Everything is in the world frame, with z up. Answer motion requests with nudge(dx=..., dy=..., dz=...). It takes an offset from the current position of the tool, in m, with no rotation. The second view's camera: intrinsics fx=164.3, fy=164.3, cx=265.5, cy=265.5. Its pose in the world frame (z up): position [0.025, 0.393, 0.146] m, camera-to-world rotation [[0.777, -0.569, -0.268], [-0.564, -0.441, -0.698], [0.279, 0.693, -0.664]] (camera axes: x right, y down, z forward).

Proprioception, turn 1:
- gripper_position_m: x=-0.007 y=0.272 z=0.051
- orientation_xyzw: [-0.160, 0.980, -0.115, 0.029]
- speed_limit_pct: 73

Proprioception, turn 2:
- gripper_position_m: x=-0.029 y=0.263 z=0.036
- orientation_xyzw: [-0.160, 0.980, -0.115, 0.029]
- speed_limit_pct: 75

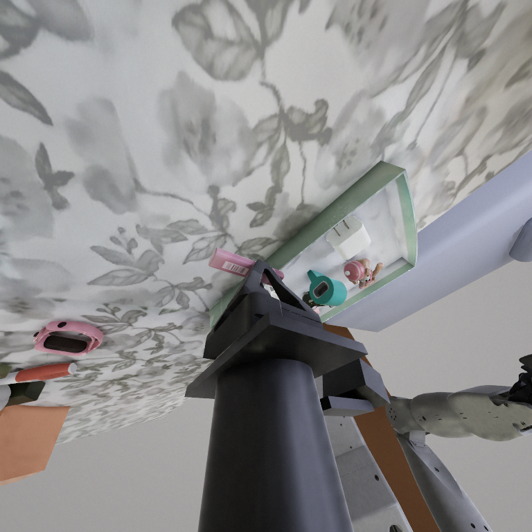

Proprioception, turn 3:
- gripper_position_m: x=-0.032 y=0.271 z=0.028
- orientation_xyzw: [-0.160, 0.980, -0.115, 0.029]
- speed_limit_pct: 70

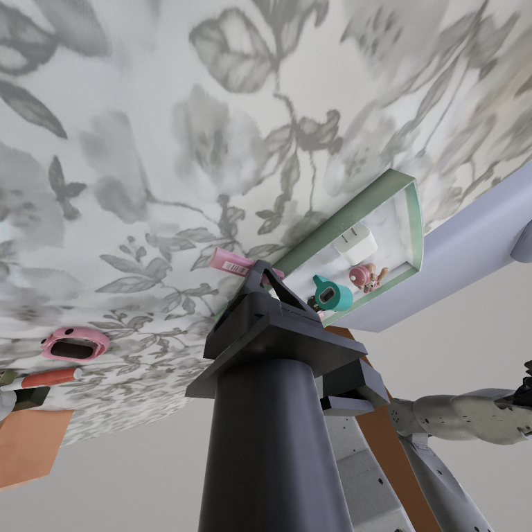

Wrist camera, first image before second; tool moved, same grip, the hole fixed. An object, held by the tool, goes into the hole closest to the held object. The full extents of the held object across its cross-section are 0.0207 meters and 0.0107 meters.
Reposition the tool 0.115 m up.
nudge(dx=0.000, dy=0.000, dz=0.115)

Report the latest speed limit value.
70%
